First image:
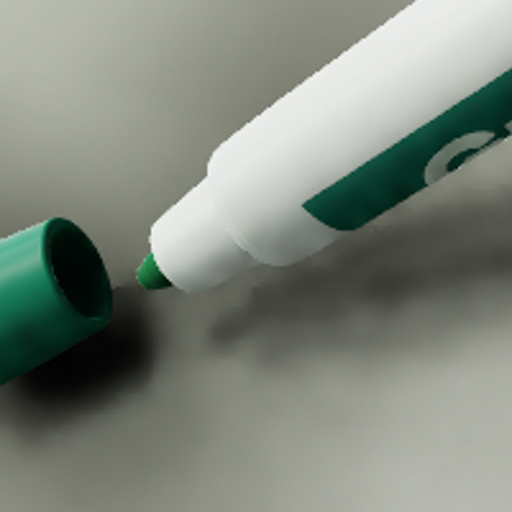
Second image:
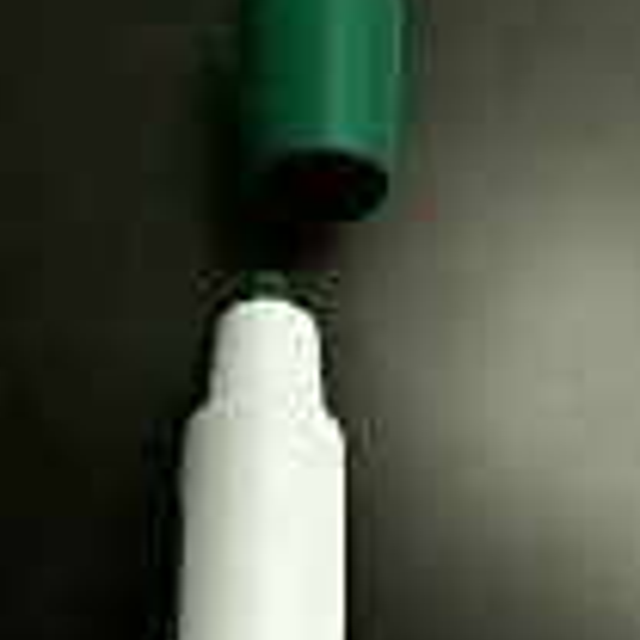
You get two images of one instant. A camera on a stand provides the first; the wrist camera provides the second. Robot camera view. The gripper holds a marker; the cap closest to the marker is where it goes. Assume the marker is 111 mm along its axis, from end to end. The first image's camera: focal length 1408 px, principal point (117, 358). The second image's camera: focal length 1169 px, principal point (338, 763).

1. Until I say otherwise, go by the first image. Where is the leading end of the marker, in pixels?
(144, 280)
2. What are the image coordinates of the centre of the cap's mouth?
(79, 272)
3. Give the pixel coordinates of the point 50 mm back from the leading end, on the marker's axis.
(443, 82)
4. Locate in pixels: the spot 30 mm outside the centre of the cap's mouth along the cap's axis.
(265, 188)
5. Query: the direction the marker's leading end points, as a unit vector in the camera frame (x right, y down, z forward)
[-0.65, 0.40, 0.65]
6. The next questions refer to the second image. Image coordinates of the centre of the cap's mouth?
(318, 190)
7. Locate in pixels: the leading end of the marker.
(269, 277)
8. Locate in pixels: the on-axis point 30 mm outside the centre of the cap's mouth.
(312, 447)
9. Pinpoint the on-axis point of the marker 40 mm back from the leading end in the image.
(258, 597)
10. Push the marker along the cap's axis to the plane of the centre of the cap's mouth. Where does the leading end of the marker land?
(271, 190)
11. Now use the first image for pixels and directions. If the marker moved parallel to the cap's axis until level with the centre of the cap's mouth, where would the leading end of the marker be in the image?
(83, 306)
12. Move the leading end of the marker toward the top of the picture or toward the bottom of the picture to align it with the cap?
up
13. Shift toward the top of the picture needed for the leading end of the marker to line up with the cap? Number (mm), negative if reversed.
4.5
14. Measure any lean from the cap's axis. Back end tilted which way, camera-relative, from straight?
Toward the camera.
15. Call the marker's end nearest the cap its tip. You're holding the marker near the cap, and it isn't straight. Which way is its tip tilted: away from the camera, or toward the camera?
away
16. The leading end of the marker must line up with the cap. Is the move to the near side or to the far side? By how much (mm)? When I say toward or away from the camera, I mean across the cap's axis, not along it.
far side, 3.0 mm
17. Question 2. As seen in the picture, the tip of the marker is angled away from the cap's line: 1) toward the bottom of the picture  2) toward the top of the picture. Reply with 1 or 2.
1
